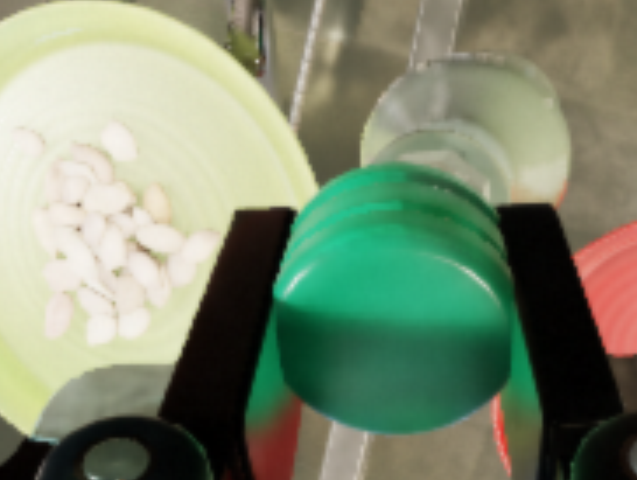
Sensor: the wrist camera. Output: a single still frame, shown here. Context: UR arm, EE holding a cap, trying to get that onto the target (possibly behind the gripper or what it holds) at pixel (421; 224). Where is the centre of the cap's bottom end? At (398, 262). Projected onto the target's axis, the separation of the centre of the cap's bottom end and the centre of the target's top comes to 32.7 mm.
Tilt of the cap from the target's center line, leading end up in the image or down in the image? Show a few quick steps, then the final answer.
Leading end at (398, 262)
10 mm back along its center line: (396, 310)
If it were straight, that would be at (381, 288)
The difference has a component of 22.0 px down in the image
At about 9.14 px/mm, that's 22.0 / 9.14 = 2.4 mm
Its back end leans asin(2.4 / 10) = 14° that way, so its leading end points up in the image
Answer: up
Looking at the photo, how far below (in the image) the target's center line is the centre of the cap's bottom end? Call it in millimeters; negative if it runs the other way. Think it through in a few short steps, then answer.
Leading end at (398, 262), target at (421, 224)
Gap along the axis ≈ 32.7 mm
Pushed straight on, it lands at (436, 205)
Its miss has a component of 19.6 px up in the image
Scale that way ≈ 6.4 px/mm
Offset = 19.6 / 6.4 = 3.1 mm
Answer: -3.1
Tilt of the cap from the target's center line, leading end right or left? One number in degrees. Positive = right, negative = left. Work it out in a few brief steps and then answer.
Leading end at (398, 262)
10 mm back along its center line: (396, 310)
If it were straight, that would be at (381, 288)
The difference has a component of 14.5 px right
At about 9.69 px/mm, that's 14.5 / 9.69 = 1.5 mm
Its back end leans asin(1.5 / 10) = 9° that way, so its leading end points left
Answer: -9
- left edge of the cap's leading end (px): (286, 264)
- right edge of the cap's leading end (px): (511, 258)
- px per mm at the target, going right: 6.5
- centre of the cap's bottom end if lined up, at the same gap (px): (379, 287)
